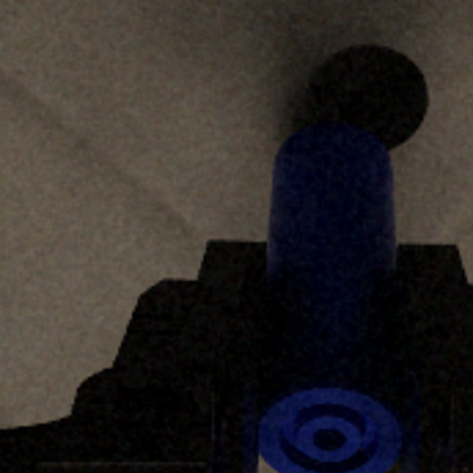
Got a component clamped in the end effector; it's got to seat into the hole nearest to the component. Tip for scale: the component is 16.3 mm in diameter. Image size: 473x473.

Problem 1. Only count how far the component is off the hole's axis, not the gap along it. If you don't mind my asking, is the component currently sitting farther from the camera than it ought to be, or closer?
farther
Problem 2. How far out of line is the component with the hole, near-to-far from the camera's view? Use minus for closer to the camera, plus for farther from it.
+7 mm
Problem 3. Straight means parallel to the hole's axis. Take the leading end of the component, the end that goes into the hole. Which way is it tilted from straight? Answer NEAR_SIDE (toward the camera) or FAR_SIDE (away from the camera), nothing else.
NEAR_SIDE
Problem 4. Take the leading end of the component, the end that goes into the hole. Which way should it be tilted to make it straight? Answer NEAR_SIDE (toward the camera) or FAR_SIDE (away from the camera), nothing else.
FAR_SIDE
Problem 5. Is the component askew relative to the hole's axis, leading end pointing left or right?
Right
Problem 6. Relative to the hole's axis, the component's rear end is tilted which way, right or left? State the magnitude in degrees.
4 degrees left
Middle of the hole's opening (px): (366, 101)
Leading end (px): (332, 169)
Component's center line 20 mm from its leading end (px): (331, 264)
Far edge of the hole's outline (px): (372, 154)
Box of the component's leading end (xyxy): [273, 120, 392, 216]
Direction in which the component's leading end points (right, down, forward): [0.05, -0.56, 0.82]
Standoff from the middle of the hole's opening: 5 mm
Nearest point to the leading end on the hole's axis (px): (368, 119)
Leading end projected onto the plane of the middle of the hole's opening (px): (331, 150)
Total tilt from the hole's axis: 6 degrees
